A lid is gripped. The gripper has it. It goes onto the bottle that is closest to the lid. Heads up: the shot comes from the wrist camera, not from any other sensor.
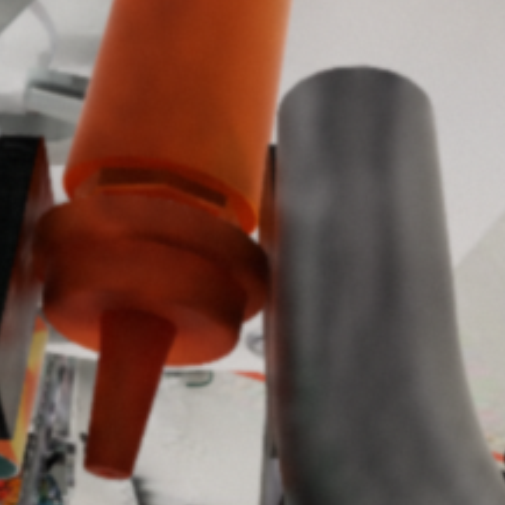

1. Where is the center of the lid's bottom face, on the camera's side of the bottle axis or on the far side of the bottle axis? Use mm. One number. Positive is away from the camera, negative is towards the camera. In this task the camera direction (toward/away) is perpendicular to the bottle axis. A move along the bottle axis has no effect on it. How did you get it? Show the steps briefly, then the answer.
Leading end at (150, 252), bottle at (154, 226)
Gap along the axis ≈ 13.4 mm
Pushed straight on, it lands at (162, 173)
Its miss has a component of 53.4 px towards the camera
Scale that way ≈ 2.94 px/mm
Offset = 53.4 / 2.94 = 18.2 mm
Answer: -18.2

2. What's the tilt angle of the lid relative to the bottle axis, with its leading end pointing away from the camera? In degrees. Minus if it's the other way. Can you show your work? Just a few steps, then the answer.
Leading end at (150, 252)
30 mm back along its center line: (121, 467)
If it were straight, that would be at (118, 468)
The difference has a component of 1.1 px towards the camera
At about 1.93 px/mm, that's 1.1 / 1.93 = 0.6 mm
Its back end leans asin(0.6 / 30) = 1° that way, so its leading end points away from the camera
Answer: +1
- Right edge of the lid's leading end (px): (270, 270)
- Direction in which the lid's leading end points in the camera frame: [0.15, -0.77, 0.62]
